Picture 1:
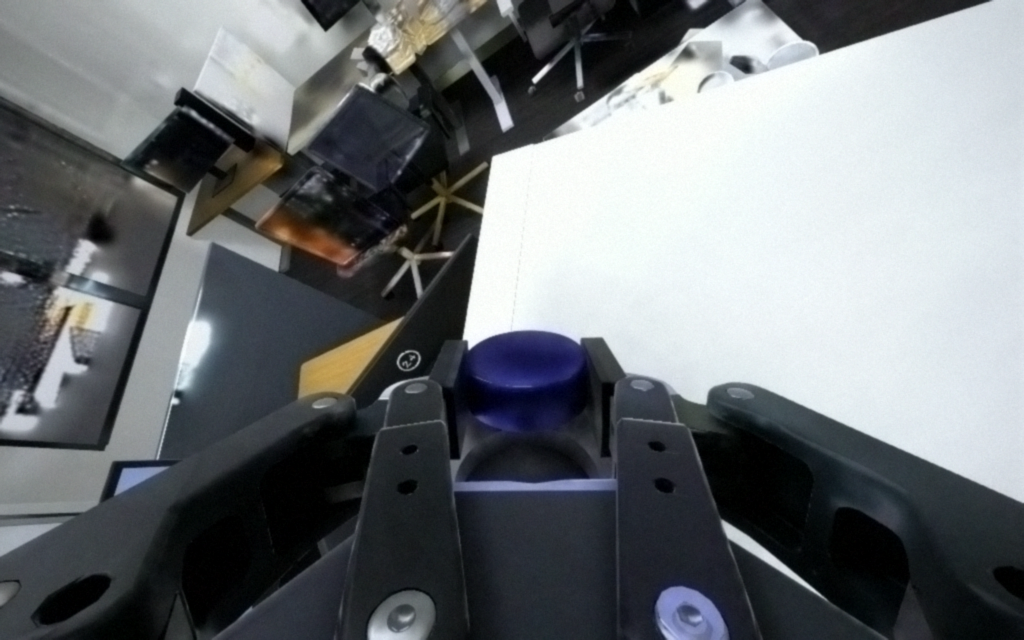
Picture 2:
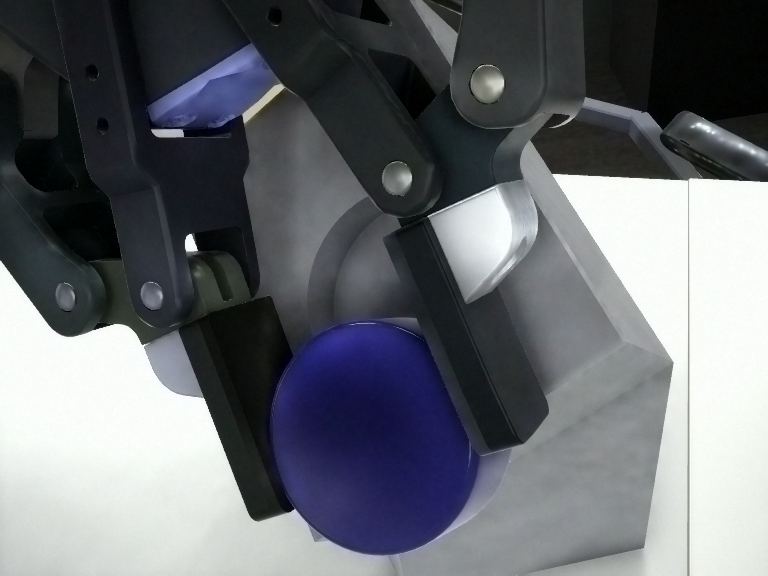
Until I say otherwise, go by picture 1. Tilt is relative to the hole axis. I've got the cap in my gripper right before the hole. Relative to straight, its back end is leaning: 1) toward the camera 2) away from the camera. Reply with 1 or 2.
2
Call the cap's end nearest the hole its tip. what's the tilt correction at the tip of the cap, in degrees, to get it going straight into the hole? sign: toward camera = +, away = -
-12°
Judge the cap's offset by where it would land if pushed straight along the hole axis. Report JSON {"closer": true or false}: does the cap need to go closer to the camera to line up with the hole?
{"closer": true}
